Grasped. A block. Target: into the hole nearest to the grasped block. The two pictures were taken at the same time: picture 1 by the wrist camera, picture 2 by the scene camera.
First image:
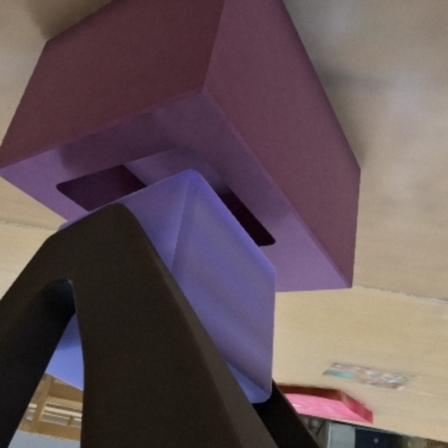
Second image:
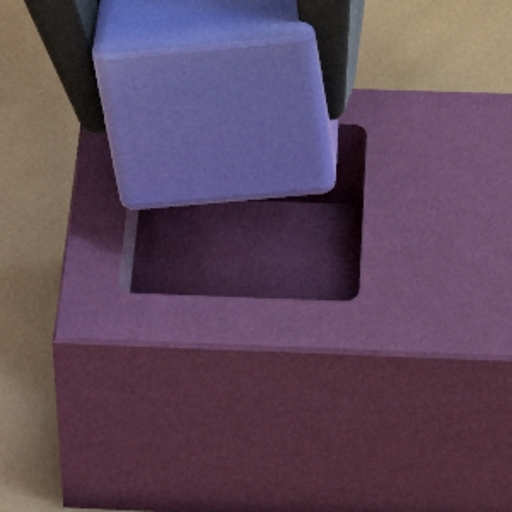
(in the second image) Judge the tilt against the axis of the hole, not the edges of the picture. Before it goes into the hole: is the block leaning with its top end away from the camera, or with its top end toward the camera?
away
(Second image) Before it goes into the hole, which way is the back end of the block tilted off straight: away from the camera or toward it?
The back end is tilted 10° away from the camera.
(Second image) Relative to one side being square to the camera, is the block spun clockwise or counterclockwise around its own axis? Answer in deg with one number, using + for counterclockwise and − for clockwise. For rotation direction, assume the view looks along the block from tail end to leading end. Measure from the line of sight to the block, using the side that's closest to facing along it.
-8
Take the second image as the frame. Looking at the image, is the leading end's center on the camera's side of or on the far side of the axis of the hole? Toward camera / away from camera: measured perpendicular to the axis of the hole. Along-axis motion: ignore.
Far side
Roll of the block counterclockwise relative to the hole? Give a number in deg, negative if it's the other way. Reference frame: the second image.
1
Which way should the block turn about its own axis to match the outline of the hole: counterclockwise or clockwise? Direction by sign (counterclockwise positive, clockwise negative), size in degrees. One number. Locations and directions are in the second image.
-1
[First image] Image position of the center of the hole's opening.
[168, 215]
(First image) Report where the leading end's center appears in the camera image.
[170, 245]
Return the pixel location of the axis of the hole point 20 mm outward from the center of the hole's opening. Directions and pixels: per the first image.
[144, 309]
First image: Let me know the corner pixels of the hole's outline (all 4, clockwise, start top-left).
[51, 185], [190, 143], [279, 244], [155, 259]
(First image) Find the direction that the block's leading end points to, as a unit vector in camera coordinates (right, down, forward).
[0.12, -0.83, 0.54]
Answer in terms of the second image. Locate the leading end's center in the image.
[233, 141]
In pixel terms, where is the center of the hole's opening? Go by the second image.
[244, 207]
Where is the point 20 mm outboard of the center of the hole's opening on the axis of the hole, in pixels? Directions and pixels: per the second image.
[244, 99]
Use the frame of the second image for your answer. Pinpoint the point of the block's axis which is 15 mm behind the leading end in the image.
[218, 48]
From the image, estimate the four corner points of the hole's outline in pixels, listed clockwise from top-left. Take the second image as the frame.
[137, 117], [367, 124], [358, 301], [117, 292]
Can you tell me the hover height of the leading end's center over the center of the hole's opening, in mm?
8.1
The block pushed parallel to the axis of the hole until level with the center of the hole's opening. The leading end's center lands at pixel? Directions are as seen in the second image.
[234, 184]
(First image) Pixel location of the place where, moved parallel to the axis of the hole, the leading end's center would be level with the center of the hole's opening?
[180, 207]
